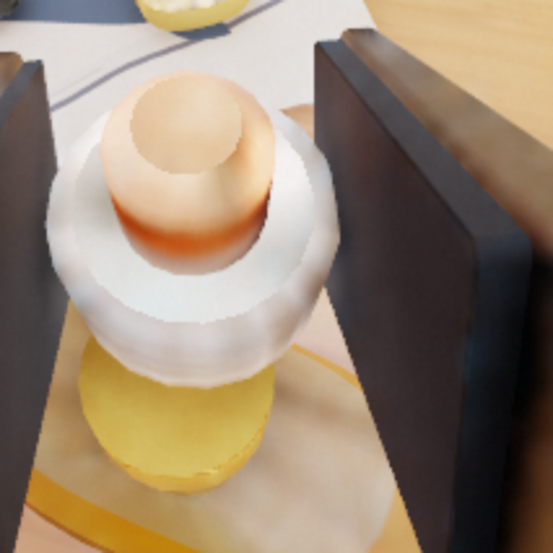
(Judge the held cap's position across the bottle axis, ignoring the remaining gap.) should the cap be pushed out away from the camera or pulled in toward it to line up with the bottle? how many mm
pulled in toward the camera, 11 mm

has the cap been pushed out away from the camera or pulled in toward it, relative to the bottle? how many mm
pushed out away from the camera, 11 mm

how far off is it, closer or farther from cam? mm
farther, 11 mm

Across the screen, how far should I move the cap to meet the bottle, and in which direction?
5 mm to the left

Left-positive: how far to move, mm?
5 mm

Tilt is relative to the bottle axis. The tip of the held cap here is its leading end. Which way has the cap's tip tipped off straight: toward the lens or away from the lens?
Away from the lens, by 4°.
